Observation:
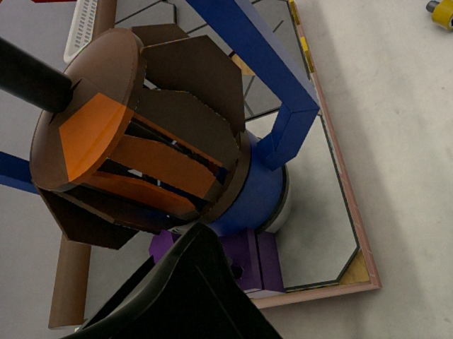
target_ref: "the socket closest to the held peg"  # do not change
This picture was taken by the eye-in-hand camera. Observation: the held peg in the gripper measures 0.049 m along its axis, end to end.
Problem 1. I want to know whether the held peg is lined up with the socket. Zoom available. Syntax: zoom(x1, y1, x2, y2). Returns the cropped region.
zoom(190, 220, 290, 320)
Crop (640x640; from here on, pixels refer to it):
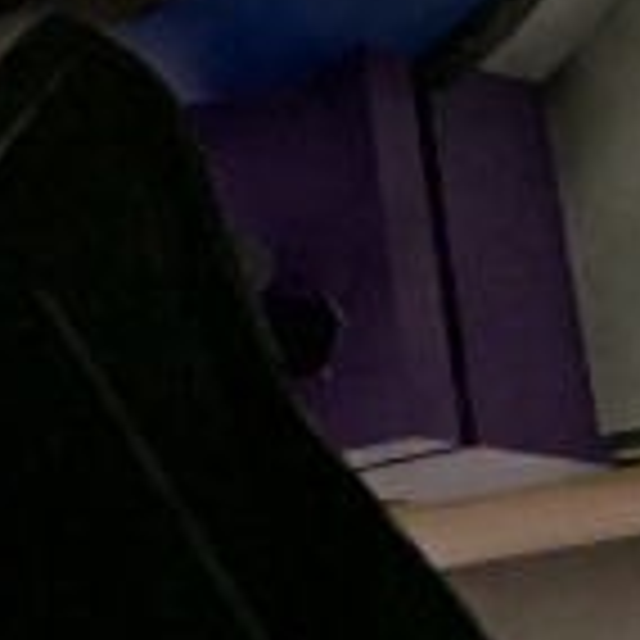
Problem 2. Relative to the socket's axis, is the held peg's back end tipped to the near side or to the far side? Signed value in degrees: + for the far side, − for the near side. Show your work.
If it were straight, the held peg would be seen about 36° from end-on
It's seen about 37° from end-on
Its back end leans 37 - 36 = 1° to the far side, so its leading end points to the near side
=> 1
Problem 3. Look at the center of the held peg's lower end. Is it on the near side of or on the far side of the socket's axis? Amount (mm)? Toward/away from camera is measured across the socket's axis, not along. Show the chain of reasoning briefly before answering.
Leading end at (260,270), socket at (292,330)
Gap along the axis ≈ 2.7 mm
Pushed straight in, it lands at (279,274)
Its miss has a component of 23.4 px to the far side
Scale that way ≈ 9.99 px/mm
Offset = 23.4 / 9.99 = 2.3 mm
=> far side, 2.3 mm
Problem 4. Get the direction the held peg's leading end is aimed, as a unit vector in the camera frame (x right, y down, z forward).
[0.60, 0.33, 0.73]
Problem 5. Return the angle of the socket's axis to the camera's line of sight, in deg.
35°
